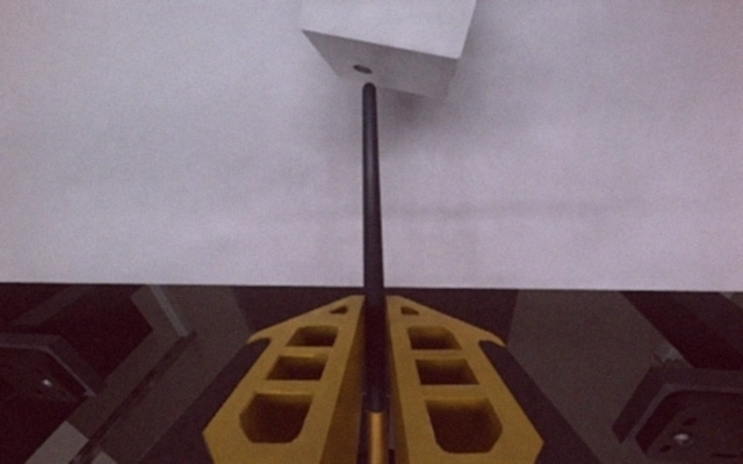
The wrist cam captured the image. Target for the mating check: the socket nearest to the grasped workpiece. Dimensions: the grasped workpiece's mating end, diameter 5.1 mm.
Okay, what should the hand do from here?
Tilt the grasped workpiece's back end 15° to the left and 8° further from the camera, pivoting on its leading end. Move the grasped workpiece 3 mm to the left. Then push it straight in.
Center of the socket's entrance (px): (362, 69)
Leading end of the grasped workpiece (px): (368, 83)
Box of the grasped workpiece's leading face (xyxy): [362, 80, 375, 86]
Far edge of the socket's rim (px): (362, 72)
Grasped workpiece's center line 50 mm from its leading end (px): (372, 241)
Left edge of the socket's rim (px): (352, 66)
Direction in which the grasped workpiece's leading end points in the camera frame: [-0.03, -0.99, -0.11]
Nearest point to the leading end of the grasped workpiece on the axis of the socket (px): (360, 80)
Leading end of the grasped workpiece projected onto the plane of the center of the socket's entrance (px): (371, 72)
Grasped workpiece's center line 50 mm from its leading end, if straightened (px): (334, 234)
